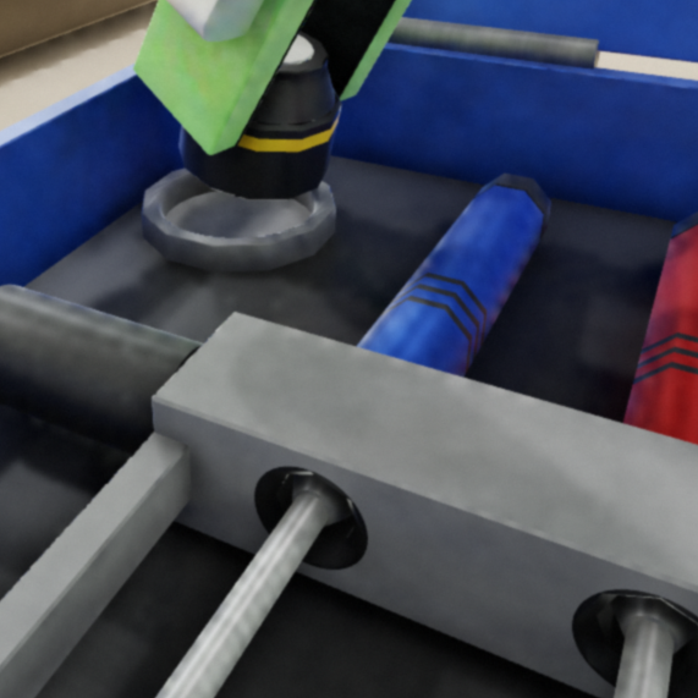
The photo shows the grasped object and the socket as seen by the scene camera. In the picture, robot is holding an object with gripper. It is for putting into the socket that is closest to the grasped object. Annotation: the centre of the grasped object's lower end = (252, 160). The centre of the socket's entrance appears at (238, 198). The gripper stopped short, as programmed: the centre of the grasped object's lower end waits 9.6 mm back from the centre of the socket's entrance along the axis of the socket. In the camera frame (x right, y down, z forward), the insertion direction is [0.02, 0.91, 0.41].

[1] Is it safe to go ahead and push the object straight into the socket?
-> No. Tilt the object's top 9° left and 8° to the far side, pivoting on its bottom. Move the object 3.0 mm left and 3.1 mm to the far side. Then slide it straight in.
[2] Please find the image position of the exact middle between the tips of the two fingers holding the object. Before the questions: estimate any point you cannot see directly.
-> (247, 89)
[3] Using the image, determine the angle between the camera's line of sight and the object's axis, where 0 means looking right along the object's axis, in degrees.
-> 58
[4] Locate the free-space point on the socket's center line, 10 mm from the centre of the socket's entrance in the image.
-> (237, 152)
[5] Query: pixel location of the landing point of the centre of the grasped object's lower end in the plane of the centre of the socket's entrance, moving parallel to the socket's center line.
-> (253, 205)
